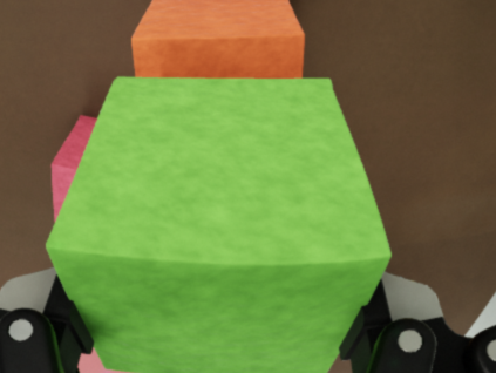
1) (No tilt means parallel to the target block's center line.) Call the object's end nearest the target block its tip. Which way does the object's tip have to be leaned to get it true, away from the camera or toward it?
Away
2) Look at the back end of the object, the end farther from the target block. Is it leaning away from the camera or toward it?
Away
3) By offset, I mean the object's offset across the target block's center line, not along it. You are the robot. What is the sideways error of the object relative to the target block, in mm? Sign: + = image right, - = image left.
+1.1 mm
